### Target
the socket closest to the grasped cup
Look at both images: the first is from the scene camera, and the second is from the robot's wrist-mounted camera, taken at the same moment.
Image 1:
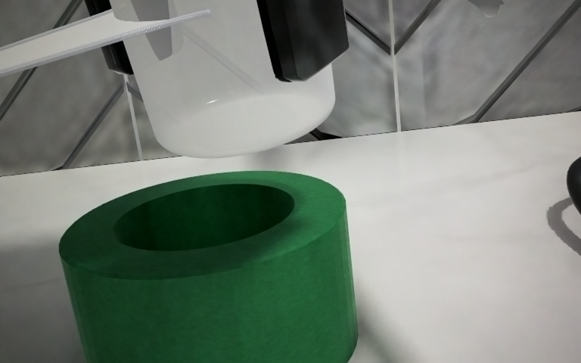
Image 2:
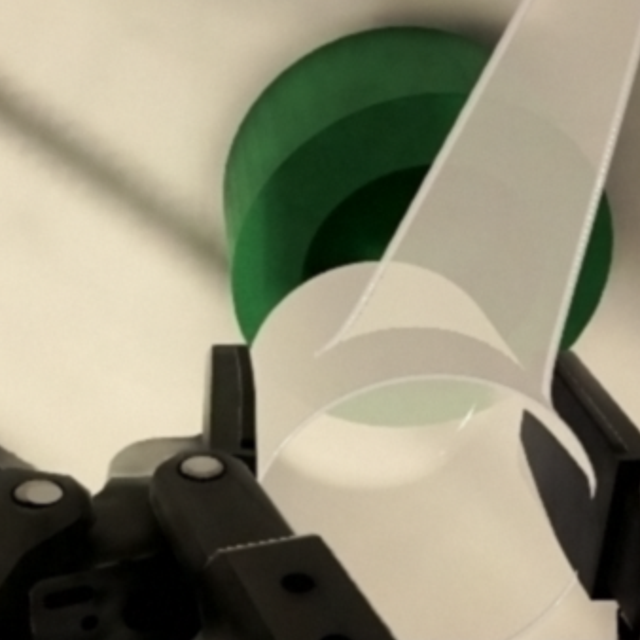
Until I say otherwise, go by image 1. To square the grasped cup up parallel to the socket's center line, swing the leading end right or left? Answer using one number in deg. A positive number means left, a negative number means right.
+5
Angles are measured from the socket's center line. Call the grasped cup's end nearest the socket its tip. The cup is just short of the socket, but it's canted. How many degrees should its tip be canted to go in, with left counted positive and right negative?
+5°
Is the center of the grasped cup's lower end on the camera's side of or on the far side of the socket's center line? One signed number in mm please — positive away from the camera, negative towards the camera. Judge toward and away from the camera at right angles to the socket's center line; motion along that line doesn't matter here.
-5
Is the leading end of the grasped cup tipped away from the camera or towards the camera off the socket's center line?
away
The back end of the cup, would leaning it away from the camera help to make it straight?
Yes
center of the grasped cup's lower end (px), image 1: [247, 123]
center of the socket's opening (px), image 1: [204, 213]
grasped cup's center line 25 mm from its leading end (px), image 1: [224, 21]
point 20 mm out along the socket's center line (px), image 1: [192, 138]
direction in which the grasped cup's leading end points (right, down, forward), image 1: [0.18, 0.88, 0.43]
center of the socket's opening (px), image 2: [423, 277]
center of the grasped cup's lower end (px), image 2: [369, 374]
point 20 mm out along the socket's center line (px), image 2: [446, 335]
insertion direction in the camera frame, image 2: [-0.08, -0.55, 0.83]
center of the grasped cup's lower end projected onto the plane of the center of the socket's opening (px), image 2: [350, 305]
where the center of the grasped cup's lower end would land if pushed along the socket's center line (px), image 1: [259, 211]
